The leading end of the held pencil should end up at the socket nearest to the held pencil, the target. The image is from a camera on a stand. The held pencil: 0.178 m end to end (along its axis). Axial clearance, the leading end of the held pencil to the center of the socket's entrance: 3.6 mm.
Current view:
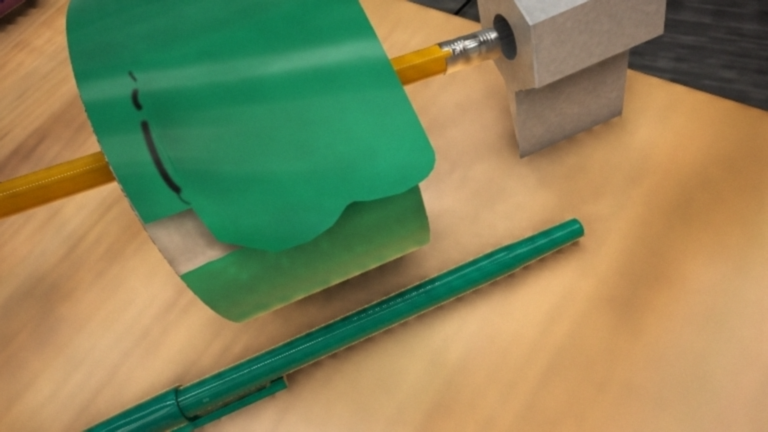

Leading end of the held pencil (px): [493, 43]
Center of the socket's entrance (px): [504, 37]
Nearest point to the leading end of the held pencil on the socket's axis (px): [491, 42]
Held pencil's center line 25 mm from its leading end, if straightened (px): [403, 81]
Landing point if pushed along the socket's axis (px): [505, 37]
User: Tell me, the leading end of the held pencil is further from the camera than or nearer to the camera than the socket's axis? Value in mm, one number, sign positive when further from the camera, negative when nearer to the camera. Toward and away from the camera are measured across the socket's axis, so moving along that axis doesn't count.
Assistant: -0.8
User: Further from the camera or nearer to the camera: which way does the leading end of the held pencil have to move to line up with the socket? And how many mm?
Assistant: 0.8 mm further
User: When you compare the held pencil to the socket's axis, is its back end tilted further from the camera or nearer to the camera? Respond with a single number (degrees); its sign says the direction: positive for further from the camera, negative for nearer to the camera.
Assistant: -7
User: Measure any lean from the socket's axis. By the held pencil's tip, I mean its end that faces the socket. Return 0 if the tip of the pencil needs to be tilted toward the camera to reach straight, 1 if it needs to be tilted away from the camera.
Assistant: 0
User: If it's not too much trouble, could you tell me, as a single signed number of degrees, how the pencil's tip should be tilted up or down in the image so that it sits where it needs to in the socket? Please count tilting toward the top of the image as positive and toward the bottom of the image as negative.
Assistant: +5°
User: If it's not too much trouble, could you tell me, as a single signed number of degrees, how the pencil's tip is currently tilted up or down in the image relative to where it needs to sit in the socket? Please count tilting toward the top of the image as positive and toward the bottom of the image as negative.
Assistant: -5°
